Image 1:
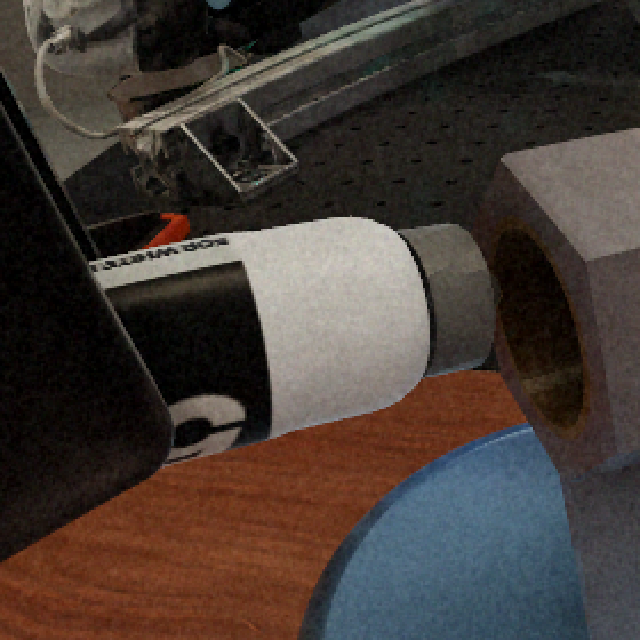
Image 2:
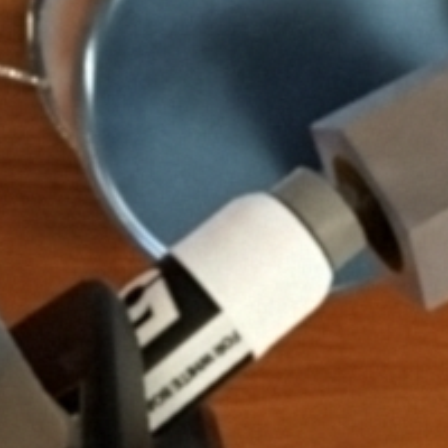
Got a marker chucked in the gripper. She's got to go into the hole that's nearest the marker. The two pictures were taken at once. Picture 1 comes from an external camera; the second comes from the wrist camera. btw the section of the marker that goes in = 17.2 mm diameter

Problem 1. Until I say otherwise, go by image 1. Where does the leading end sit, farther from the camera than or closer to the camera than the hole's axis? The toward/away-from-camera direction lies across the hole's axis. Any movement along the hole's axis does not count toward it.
Farther
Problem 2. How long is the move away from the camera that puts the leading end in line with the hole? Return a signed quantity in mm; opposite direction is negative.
-4
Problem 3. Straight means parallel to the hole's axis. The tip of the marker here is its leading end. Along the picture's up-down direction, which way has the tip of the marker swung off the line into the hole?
Downward
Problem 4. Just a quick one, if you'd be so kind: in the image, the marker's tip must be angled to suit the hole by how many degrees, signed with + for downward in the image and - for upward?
-5°
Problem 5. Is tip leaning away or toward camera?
away
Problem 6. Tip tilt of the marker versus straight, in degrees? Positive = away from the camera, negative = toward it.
+10°
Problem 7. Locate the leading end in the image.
(499, 289)
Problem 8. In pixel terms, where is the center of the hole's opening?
(536, 329)
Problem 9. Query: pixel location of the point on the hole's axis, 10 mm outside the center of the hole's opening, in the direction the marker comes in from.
(426, 361)
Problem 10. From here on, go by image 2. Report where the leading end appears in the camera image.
(353, 189)
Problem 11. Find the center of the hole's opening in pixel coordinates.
(367, 214)
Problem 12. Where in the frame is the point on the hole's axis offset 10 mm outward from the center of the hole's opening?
(302, 250)
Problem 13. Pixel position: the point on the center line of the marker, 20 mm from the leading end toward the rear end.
(232, 287)
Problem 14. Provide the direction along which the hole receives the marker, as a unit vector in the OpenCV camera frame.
[0.87, -0.49, -0.06]
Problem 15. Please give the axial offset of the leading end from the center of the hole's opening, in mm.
1
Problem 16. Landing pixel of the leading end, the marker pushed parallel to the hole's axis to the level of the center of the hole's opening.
(359, 186)
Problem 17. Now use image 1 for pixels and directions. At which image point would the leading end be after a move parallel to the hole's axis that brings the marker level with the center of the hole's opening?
(509, 286)
